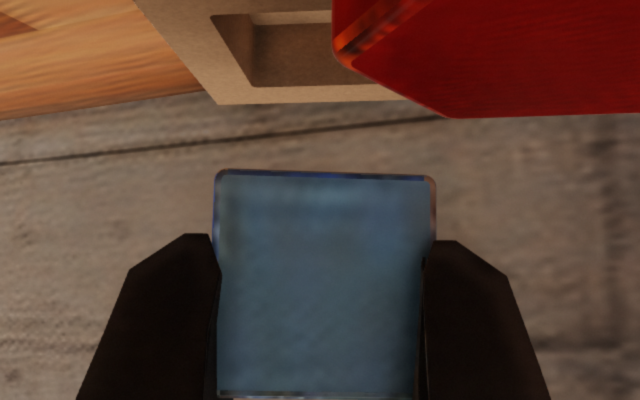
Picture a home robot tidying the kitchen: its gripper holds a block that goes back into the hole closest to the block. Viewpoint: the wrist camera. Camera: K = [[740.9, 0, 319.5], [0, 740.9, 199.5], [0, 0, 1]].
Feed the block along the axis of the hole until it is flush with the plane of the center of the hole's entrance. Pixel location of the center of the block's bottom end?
(320, 24)

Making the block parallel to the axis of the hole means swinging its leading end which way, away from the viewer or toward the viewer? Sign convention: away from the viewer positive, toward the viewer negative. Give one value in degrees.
1

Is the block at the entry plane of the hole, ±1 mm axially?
No

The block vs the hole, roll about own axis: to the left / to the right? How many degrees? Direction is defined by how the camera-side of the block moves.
10 degrees right

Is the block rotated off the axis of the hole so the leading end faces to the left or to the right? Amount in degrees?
1 degree right

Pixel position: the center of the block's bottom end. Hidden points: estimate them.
(319, 188)

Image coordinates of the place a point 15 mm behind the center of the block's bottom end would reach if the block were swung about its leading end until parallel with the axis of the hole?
(318, 287)

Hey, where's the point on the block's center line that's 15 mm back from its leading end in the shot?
(317, 288)

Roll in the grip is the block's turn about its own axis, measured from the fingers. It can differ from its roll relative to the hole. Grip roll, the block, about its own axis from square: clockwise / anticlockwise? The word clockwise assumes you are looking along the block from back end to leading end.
Clockwise

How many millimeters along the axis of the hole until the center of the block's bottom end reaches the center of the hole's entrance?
26 mm

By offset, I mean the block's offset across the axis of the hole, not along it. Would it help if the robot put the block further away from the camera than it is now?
Yes

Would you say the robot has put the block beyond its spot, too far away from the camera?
No

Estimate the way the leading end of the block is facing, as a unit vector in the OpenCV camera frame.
[0.02, -0.99, 0.15]
